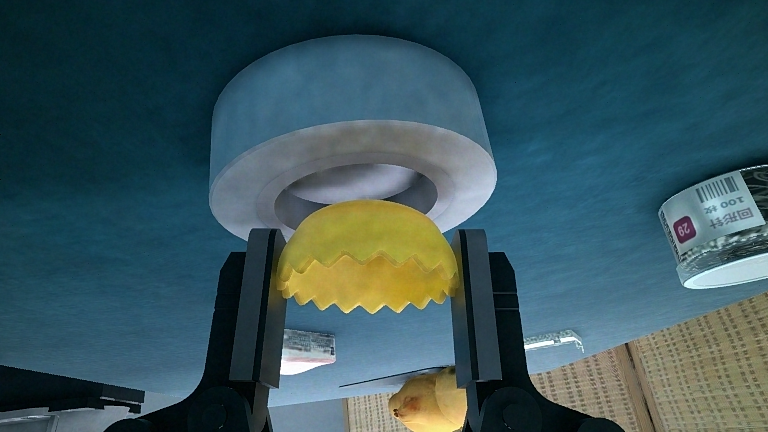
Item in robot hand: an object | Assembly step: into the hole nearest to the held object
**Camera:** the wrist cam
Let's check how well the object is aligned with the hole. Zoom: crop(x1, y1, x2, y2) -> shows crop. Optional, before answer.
crop(230, 90, 540, 400)
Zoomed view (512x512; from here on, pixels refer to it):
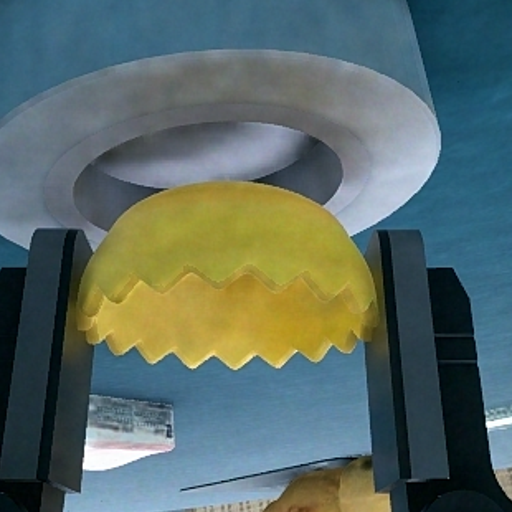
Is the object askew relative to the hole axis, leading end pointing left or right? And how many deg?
Right, 7°
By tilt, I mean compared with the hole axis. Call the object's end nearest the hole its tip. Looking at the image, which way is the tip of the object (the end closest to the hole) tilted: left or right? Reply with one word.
right
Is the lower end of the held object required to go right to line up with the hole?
No
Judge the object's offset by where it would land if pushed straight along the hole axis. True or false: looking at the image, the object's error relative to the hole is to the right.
True
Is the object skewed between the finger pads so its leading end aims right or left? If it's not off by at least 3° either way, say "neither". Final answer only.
neither
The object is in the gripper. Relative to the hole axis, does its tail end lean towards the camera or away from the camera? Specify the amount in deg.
0°
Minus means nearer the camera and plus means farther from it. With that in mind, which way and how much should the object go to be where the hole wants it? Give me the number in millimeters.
+2.5 mm
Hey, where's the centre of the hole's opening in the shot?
[210, 192]
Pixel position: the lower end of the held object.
[229, 215]
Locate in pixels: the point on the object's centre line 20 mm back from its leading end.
[228, 331]
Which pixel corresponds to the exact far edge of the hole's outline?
[217, 243]
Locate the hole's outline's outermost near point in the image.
[201, 122]
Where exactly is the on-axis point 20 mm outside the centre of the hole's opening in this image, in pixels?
[221, 302]
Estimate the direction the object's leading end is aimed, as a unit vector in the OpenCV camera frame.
[0.00, -0.91, 0.42]
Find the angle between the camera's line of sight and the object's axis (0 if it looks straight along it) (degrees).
66°
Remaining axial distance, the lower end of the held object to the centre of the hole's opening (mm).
5.9 mm
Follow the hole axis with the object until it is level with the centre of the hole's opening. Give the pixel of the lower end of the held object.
[225, 184]
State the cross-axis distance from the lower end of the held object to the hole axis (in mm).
3.8 mm
